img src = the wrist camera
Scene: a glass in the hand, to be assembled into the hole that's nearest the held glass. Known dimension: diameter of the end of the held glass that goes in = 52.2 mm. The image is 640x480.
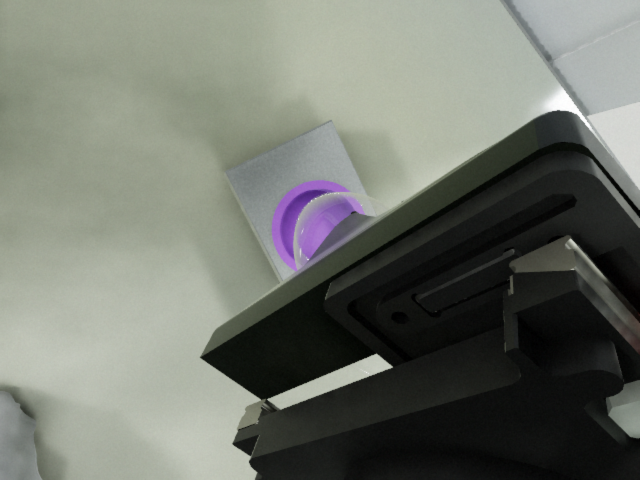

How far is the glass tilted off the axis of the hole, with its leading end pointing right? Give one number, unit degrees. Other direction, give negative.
1.7
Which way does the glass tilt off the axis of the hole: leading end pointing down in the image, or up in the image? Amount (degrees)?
11.7° up
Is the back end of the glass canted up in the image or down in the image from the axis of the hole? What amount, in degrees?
11.7° down
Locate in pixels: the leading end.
(333, 230)
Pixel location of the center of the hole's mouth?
(320, 229)
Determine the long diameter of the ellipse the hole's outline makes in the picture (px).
81
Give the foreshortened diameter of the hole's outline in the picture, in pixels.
78
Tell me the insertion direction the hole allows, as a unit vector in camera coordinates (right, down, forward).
[-0.21, -0.05, 0.98]
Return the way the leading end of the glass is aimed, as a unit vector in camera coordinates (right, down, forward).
[-0.18, -0.25, 0.95]
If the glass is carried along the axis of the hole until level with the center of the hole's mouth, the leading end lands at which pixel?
(320, 229)
